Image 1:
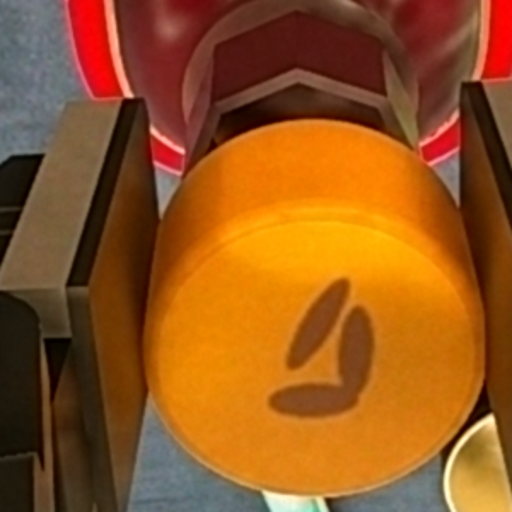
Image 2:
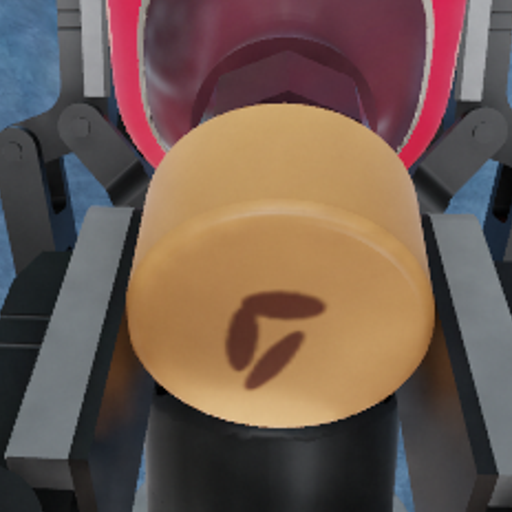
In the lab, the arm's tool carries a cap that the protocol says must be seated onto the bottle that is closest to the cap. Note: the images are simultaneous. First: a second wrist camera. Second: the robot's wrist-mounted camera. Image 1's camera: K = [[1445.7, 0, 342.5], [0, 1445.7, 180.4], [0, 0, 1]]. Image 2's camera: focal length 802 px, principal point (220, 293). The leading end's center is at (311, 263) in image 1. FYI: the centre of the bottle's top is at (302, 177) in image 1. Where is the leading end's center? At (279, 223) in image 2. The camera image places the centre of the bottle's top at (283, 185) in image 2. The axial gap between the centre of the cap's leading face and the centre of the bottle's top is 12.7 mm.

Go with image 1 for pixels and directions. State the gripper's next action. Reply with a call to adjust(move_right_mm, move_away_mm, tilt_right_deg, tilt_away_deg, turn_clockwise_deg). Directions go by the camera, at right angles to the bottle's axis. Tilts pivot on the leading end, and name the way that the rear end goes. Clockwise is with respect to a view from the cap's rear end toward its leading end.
adjust(-0.7, -2.0, 0, 6, 0)
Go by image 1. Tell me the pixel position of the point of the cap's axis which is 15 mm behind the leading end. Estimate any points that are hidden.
(315, 345)
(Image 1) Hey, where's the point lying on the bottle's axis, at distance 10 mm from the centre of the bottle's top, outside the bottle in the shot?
(304, 230)
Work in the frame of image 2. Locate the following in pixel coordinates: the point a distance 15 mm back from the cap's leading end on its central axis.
(277, 314)
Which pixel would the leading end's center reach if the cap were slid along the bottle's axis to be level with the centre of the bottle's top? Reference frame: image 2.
(279, 171)
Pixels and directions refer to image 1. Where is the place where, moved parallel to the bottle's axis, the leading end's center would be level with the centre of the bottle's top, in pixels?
(309, 194)
